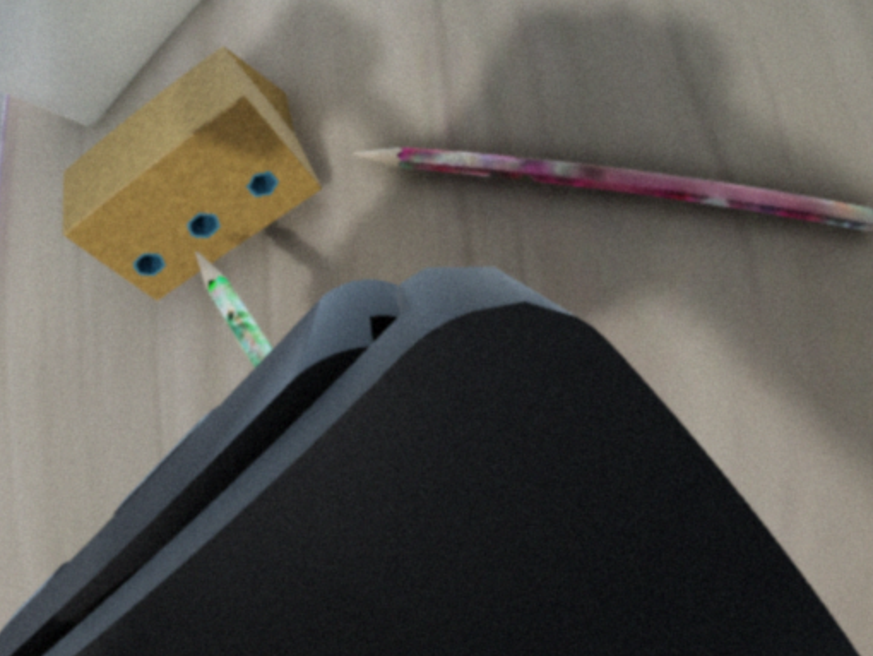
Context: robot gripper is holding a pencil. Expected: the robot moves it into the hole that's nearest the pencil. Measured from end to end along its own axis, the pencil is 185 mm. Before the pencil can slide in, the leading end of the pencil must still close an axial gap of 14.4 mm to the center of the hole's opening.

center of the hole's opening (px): (203, 225)
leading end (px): (197, 252)
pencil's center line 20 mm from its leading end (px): (219, 288)
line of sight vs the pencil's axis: 40°
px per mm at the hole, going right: 2.9
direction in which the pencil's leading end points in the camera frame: [-0.48, -0.56, 0.68]
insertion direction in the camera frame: [-0.30, -0.70, 0.65]
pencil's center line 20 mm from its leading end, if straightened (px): (207, 297)
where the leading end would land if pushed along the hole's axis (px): (190, 223)
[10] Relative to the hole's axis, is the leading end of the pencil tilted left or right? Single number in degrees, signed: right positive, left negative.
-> -12
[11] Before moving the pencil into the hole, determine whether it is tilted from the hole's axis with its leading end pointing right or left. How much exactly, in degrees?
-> 12° left
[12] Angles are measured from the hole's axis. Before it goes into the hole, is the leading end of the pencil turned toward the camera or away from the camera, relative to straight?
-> away
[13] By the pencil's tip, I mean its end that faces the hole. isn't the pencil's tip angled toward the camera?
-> no
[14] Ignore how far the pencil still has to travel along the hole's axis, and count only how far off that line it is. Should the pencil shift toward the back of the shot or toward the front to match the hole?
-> Toward the back
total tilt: 13°
